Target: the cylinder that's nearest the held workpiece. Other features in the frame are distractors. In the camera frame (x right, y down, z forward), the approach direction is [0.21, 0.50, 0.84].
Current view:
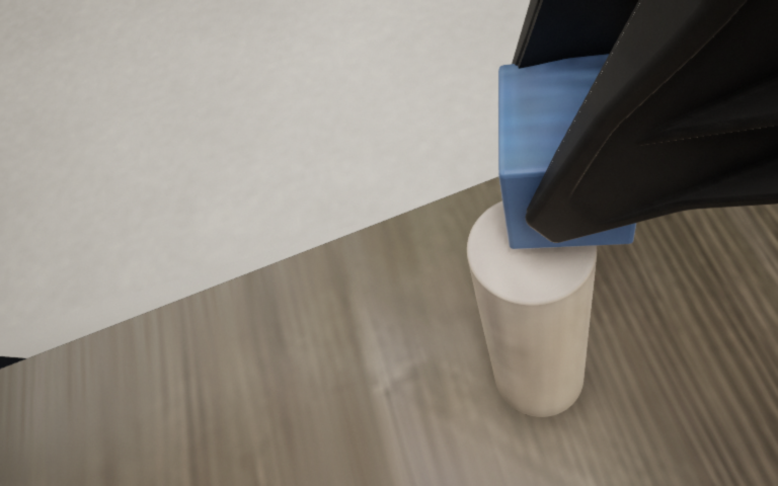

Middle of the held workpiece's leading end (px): (566, 193)
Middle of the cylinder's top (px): (530, 245)
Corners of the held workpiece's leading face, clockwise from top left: (507, 147), (621, 138), (634, 245), (509, 250)
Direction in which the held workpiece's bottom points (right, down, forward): [0.22, 0.50, 0.83]
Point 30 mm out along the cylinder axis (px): (525, 170)
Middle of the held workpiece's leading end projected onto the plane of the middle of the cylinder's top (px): (566, 199)

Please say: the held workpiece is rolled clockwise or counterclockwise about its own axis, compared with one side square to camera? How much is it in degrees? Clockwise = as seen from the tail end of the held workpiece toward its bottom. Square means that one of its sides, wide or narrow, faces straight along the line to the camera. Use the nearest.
3° counterclockwise

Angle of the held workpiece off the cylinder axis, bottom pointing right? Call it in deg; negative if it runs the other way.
1

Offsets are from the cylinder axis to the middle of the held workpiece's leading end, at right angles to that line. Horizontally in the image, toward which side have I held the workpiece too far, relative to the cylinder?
The right.

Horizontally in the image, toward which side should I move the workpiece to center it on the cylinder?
The left.

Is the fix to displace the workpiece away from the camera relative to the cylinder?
No

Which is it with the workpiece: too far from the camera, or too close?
Too far from the camera, 12.6 mm.
